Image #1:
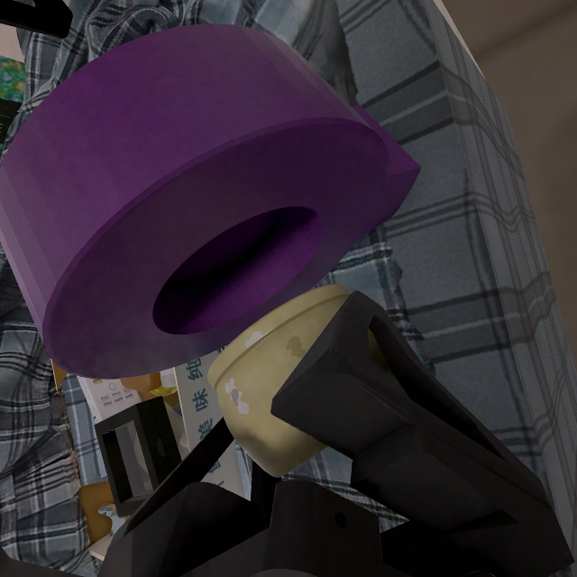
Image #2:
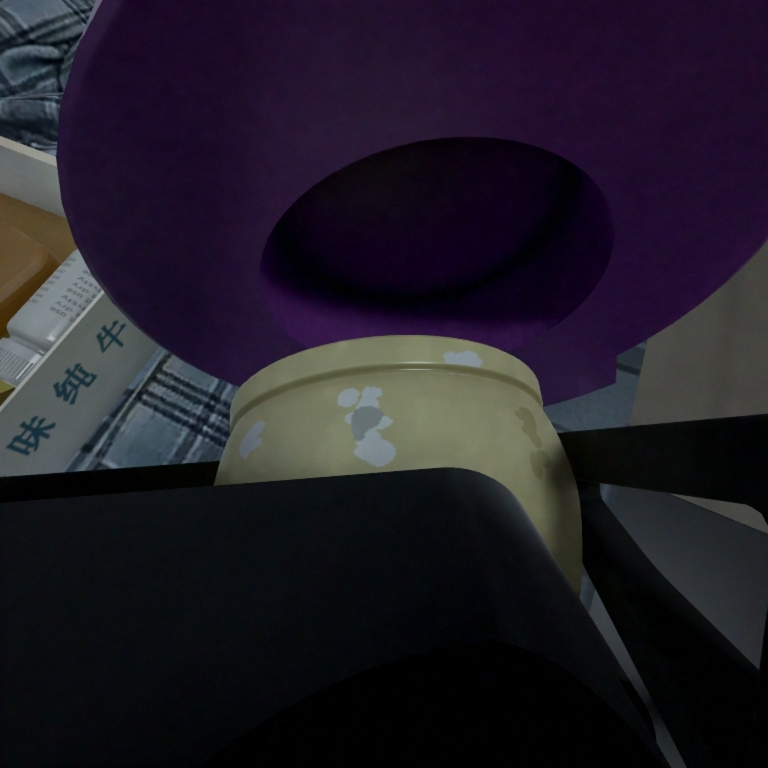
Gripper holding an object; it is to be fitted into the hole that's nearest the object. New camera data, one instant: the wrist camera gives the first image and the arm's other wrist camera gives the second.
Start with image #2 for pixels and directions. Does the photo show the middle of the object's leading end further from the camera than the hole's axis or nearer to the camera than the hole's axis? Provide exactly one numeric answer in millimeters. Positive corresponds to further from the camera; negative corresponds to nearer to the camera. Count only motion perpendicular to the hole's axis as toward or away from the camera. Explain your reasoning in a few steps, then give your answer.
Image #2: leading end at x=385, y=411, hole at x=432, y=293
Image #1: leading end at x=278, y=334, hole at x=245, y=277
Let g be the gap along the axis, d the offset away from image #2's camera, and s the offset to the right in image #2
s ≈ -14.0 mm
In image #2 it looks 25.8 mm out along the axis: 0.8 g + 0.59 d + 0.05 s = 25.8
In image #1 it looks -1.6 mm across the axis (right is positive): 0.65 d + 0.76 s = -1.6
Solving: g = 22.9 mm, d = 13.9 mm
=> 13.9
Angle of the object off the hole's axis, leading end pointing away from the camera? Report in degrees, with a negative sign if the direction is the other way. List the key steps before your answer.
Leading end at x=385, y=411
10 mm back along its center line: x=389, y=451
If it were straight, that would be at x=388, y=451
The difference has a component of 0.0 px further from the camera
At about 1.34 px/mm, that's 0.0 / 1.34 = 0.0 mm
Its rear end leans asin(0.0 / 10) = 0° that way
=> 0
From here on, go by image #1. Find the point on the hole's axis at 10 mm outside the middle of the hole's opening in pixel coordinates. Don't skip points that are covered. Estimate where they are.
x=258, y=296
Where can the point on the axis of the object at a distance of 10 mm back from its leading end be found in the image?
x=291, y=352
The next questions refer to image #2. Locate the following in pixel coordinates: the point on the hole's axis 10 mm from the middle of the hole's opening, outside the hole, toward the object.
x=437, y=329
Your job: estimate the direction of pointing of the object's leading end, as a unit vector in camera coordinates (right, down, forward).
[-0.07, -0.90, 0.44]
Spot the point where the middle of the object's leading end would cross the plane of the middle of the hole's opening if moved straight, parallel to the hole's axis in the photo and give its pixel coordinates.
x=379, y=331
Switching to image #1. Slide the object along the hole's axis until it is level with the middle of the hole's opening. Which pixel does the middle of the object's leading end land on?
x=251, y=293
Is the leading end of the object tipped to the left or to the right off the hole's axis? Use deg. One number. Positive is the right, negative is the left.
0
